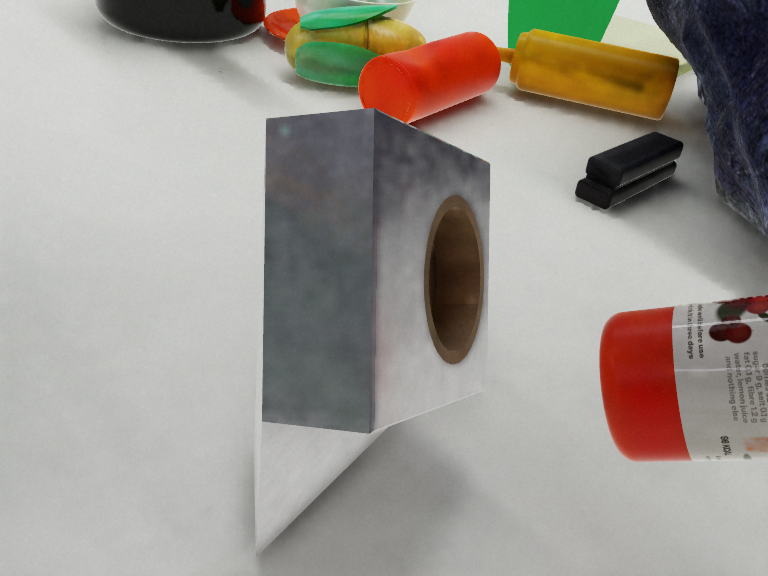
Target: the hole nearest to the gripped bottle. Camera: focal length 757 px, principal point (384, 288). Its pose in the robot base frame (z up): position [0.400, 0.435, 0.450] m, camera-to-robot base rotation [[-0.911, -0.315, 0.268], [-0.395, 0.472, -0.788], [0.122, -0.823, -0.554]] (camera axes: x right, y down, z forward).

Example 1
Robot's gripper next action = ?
Tilt the gripped bottle's rear end 8 deg toward the bottom of the picture, pivoting on its leading end. Move the gripped bottle 22.5 mm toward the top of the picture and 4.6 mm toward the viewer. Then push it straight in.
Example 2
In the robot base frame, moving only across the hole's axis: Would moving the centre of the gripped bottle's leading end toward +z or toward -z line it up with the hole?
+z
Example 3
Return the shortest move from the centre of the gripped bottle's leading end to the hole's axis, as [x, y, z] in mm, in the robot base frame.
[7.3, -8.0, 20.3]
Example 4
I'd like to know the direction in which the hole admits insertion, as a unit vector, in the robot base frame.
[0.94, 0.00, -0.34]
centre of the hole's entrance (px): (456, 279)
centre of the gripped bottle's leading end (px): (613, 387)
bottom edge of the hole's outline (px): (454, 352)
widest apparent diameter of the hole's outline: 144 px
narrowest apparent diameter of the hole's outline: 51 px
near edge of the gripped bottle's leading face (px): (598, 391)
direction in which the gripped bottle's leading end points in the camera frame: [-0.88, 0.13, 0.46]
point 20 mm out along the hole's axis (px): (542, 280)
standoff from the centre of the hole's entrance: 35.0 mm
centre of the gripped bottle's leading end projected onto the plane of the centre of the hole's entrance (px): (460, 376)
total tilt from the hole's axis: 9 deg
